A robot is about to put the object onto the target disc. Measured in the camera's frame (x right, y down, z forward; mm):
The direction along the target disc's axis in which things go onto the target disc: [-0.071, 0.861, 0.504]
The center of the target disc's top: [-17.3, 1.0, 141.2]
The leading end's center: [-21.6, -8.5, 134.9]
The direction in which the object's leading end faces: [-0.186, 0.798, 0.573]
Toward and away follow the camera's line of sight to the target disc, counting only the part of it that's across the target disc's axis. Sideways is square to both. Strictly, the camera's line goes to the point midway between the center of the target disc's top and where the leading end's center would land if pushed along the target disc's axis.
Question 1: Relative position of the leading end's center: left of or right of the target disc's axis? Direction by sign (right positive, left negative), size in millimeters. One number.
-5.1
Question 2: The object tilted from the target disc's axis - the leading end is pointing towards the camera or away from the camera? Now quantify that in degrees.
6 degrees away
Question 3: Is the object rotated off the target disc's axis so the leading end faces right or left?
Left
